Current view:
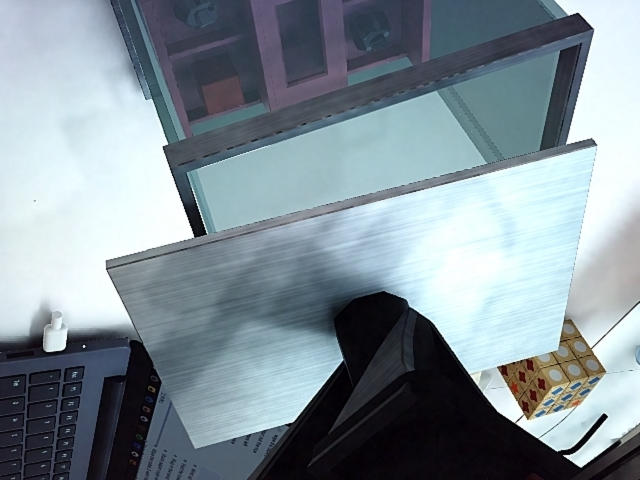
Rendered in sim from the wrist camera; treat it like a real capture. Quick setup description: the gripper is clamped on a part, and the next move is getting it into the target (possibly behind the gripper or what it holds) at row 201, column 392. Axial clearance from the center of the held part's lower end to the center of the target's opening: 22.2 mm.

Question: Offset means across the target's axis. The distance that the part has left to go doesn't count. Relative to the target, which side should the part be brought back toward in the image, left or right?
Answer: Right
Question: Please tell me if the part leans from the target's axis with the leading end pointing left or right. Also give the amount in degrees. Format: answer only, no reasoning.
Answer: right, 5°
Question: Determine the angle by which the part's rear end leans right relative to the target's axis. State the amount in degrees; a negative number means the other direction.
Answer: -5
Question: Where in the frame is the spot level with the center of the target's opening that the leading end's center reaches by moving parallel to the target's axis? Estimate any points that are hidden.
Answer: (330, 227)
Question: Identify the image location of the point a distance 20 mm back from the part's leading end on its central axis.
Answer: (379, 342)
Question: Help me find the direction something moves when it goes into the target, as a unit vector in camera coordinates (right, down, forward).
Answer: [-0.35, -0.74, 0.58]
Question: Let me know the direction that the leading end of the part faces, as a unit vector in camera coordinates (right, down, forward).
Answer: [-0.23, -0.70, 0.68]
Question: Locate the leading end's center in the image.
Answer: (359, 285)
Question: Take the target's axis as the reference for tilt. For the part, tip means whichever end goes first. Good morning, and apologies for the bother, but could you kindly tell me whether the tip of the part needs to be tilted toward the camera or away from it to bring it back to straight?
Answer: Toward
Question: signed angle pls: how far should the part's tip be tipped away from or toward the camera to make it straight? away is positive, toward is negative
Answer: -8°
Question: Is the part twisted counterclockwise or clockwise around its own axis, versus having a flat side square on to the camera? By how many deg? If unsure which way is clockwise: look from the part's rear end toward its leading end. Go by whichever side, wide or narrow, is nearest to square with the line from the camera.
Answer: clockwise, 8°
